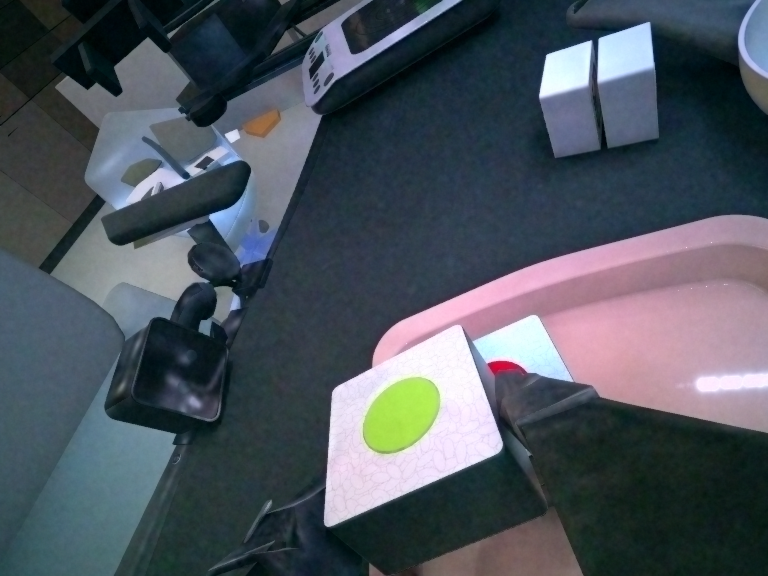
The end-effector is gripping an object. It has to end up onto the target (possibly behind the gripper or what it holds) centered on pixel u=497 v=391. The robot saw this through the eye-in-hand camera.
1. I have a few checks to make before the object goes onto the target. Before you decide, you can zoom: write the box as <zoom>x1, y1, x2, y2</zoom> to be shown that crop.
<zoom>260, 146, 690, 576</zoom>
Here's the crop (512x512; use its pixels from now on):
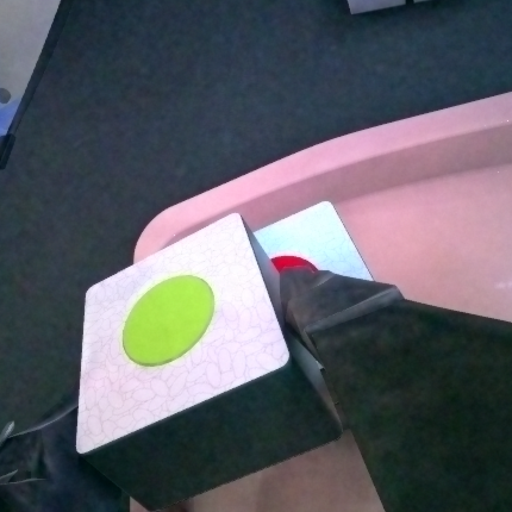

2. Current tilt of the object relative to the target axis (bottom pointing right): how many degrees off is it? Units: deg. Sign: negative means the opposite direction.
5

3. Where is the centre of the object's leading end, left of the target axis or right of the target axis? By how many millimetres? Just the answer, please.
left, 12.5 mm

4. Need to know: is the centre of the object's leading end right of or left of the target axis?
left

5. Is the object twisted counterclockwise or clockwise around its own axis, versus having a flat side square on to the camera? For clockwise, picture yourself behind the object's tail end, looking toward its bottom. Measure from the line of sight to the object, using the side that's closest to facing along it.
clockwise

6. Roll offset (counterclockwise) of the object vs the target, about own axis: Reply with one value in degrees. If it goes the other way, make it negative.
2

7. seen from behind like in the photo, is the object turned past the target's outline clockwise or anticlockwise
anticlockwise

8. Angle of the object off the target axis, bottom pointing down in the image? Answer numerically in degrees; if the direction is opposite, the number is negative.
14

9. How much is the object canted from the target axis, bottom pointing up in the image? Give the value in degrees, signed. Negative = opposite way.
-14

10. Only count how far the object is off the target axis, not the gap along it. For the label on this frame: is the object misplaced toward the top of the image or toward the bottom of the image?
Bottom

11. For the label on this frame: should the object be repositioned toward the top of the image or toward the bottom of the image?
Top
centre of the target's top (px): (282, 292)
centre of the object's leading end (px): (222, 383)
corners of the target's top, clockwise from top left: (189, 258), (329, 196), (407, 338), (227, 403)
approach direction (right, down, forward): [0.47, 0.59, 0.66]
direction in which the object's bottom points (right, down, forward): [0.53, 0.72, 0.45]
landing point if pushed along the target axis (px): (239, 397)
